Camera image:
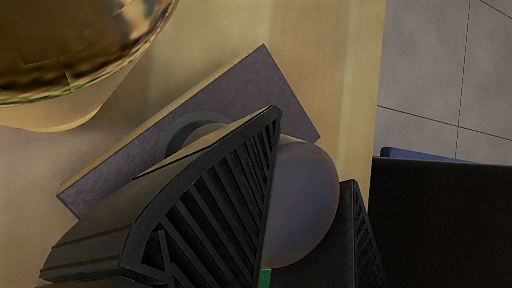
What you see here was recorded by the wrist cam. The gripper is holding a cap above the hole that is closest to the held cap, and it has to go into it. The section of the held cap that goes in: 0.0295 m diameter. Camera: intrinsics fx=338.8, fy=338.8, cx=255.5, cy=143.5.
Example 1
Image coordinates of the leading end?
(213,160)

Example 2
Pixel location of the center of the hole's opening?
(206,161)

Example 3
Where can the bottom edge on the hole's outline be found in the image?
(198,203)

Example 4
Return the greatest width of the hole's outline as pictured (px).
83 px

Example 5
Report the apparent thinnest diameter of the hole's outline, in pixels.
79 px

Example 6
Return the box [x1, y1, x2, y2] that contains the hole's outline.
[164, 119, 243, 203]

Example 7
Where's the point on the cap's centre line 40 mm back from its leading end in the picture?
(280,202)

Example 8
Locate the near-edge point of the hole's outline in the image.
(164,154)

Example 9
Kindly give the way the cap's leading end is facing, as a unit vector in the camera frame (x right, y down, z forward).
[-0.52, -0.23, 0.82]

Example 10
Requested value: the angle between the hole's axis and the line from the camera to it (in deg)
20°

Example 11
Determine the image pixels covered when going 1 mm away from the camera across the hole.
2.4

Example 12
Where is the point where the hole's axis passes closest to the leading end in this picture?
(219,163)

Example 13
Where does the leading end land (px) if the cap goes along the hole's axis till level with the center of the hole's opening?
(200,157)

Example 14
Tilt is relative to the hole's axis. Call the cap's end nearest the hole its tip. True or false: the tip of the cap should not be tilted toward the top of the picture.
True

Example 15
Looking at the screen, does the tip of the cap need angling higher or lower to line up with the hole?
Lower

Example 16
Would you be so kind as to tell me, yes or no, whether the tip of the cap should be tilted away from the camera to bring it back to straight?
Yes

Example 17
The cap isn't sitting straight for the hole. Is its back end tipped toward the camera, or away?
Away

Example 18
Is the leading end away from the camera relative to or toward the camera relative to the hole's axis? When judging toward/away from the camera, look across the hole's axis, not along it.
Toward
